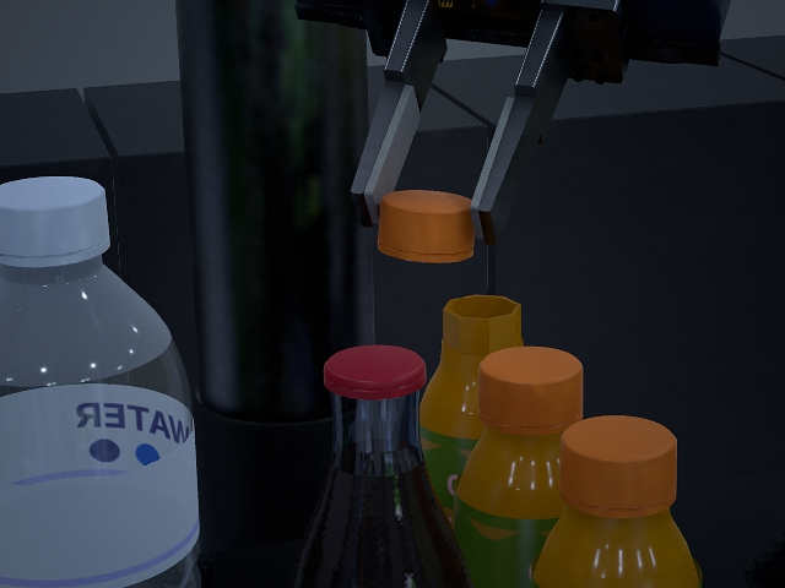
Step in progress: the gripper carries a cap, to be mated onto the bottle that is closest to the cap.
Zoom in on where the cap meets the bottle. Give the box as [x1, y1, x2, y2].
[290, 160, 600, 470]
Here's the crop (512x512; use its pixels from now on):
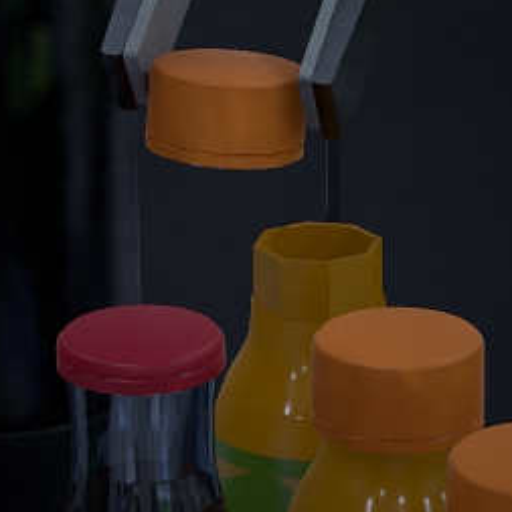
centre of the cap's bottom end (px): (224, 150)
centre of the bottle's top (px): (317, 241)
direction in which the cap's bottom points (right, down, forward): [-0.06, 0.96, 0.27]
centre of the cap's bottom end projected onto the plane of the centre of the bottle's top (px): (225, 251)
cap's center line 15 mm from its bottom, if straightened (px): (222, 79)
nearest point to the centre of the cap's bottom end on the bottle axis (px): (317, 141)

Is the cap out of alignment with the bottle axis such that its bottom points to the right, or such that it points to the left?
left

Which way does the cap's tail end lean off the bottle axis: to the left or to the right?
right

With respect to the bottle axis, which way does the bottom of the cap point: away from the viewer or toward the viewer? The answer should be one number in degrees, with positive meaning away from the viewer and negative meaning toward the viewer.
-3

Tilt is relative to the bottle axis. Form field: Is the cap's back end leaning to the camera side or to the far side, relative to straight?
The back end leans 3° to the far side.

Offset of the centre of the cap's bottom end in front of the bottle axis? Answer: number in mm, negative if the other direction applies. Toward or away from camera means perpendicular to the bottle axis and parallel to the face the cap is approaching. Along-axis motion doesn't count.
+6
